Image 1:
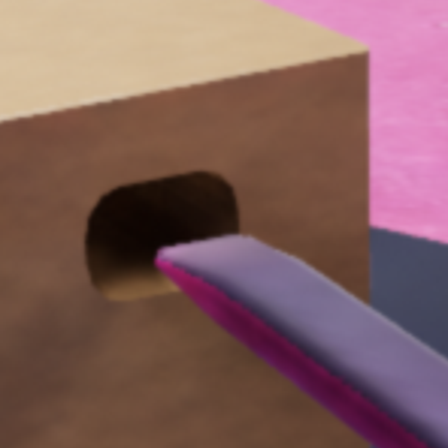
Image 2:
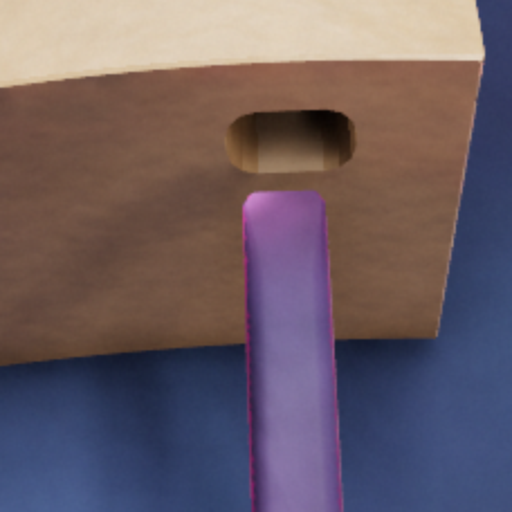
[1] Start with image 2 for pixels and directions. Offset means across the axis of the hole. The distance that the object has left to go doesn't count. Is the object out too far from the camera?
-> No
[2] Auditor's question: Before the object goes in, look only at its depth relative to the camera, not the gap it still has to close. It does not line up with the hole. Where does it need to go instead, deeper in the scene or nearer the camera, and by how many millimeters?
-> Deeper in the scene, 2 mm
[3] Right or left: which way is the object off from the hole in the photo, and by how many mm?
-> Left, 1 mm
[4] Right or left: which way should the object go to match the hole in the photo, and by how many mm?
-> Right, 1 mm
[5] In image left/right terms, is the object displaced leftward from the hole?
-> Yes
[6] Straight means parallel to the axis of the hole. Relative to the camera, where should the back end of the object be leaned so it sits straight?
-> Toward the camera
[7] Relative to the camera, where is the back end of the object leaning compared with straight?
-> Away from the camera
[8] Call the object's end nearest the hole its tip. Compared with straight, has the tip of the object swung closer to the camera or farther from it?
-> closer
